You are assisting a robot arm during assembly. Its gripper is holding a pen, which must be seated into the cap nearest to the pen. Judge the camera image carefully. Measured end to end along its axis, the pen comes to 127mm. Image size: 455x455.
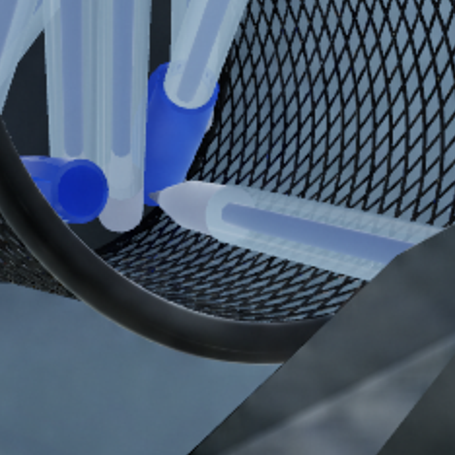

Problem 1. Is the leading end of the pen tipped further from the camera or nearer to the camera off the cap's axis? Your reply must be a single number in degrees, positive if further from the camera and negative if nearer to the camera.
+4
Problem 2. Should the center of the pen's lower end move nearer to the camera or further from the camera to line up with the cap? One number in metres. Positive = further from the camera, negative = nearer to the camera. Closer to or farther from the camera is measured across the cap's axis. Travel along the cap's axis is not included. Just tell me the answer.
-0.0032
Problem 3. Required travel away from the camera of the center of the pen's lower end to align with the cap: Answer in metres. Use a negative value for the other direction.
-0.0032
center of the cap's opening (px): [80, 191]
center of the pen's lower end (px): [150, 194]
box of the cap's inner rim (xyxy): [57, 165, 103, 217]
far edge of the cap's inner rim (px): [104, 192]
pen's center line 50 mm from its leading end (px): [329, 237]
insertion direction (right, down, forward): [-0.55, -0.03, 0.84]
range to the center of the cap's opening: 27.7 cm
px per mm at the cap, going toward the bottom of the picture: 6.9
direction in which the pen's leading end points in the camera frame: [-0.48, -0.10, 0.87]
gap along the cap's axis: 0.0150 m
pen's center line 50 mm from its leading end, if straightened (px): [358, 207]
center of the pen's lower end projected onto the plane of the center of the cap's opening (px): [100, 191]
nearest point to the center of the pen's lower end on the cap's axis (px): [130, 194]
